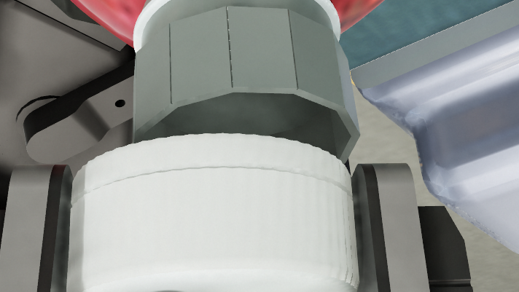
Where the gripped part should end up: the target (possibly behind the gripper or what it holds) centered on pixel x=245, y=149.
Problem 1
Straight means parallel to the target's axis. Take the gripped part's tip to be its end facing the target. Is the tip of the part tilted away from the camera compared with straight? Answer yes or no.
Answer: no

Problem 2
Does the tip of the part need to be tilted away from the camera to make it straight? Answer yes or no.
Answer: yes

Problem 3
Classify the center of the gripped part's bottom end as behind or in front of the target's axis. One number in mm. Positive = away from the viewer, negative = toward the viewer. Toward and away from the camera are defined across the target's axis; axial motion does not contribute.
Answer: -1

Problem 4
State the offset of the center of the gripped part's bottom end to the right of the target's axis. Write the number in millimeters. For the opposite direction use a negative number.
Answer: -5

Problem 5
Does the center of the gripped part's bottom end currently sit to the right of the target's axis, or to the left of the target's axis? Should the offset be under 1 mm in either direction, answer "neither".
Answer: Left

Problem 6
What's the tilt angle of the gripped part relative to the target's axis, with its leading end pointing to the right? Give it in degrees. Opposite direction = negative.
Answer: 1.2

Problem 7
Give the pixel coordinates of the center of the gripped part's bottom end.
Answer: (213, 184)

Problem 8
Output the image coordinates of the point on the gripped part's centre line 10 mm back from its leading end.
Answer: (214, 250)

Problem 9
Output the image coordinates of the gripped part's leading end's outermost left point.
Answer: (74, 189)

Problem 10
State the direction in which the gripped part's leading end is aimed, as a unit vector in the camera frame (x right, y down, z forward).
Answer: [-0.05, -0.90, 0.43]

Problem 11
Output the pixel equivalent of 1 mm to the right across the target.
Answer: 6.5

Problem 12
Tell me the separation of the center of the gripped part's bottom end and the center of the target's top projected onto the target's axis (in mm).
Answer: 6

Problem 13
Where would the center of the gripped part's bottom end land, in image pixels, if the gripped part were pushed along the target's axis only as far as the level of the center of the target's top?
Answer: (211, 149)

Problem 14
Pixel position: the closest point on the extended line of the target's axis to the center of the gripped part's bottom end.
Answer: (247, 184)

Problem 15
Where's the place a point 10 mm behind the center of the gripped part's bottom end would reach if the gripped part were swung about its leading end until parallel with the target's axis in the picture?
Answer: (215, 247)

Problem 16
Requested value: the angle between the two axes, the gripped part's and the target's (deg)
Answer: 7.3
